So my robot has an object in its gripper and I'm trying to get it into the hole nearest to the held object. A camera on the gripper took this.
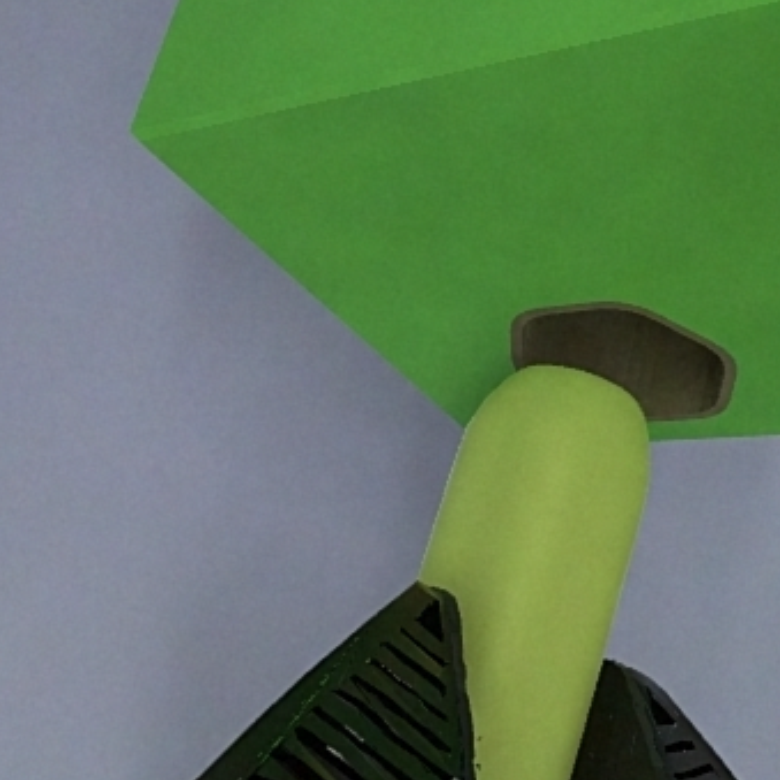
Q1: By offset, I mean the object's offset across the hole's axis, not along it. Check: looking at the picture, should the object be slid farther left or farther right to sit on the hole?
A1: Farther right

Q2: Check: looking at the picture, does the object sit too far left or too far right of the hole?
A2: Too far left

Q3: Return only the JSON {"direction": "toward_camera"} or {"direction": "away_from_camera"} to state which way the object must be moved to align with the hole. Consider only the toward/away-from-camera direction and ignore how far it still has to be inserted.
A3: {"direction": "away_from_camera"}

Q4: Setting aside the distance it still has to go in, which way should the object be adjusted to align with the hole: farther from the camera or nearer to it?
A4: Farther

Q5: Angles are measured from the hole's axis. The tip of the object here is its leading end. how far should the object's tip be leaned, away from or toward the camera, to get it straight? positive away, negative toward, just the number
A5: +6°

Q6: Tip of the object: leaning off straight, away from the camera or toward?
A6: Toward

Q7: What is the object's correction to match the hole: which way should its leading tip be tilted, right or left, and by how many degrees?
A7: Left, 3 degrees

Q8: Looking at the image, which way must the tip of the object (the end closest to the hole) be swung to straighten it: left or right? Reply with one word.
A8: left

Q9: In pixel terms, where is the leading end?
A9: [578, 391]

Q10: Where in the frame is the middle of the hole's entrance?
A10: [621, 366]

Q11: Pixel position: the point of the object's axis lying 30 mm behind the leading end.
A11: [497, 666]

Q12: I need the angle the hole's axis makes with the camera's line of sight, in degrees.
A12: 62°

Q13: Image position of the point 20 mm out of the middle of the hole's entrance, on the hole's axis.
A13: [583, 537]

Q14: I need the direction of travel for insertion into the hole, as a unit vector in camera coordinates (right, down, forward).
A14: [0.21, -0.92, 0.33]

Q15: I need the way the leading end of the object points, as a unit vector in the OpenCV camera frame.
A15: [0.27, -0.93, 0.24]

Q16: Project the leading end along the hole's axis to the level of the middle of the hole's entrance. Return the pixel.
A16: [588, 348]
